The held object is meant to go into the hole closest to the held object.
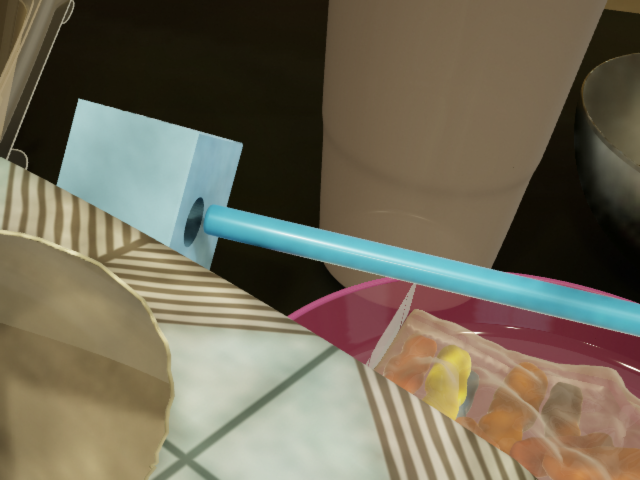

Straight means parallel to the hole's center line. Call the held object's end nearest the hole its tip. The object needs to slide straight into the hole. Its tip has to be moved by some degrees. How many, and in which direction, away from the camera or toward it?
4 degrees, away from the camera.

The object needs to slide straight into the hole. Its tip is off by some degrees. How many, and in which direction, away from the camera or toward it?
4 degrees, toward the camera.

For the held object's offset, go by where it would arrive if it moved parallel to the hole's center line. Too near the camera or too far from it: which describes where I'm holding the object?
Too near the camera.

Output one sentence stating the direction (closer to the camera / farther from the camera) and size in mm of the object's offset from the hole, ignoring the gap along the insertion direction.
The object is 1.3 mm closer to the camera.

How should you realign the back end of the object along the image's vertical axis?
Tilt it down

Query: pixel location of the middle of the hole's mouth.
(193, 222)

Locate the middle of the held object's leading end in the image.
(206, 218)

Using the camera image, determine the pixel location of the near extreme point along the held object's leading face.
(203, 217)

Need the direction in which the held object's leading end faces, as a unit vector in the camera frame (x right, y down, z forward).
[-0.97, -0.23, 0.08]

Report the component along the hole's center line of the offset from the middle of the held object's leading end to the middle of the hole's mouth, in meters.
0.0029 m

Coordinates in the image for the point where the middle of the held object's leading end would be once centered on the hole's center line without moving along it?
(205, 225)

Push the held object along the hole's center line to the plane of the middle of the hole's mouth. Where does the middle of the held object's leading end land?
(194, 214)

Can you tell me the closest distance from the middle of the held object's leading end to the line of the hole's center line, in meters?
0.0022 m
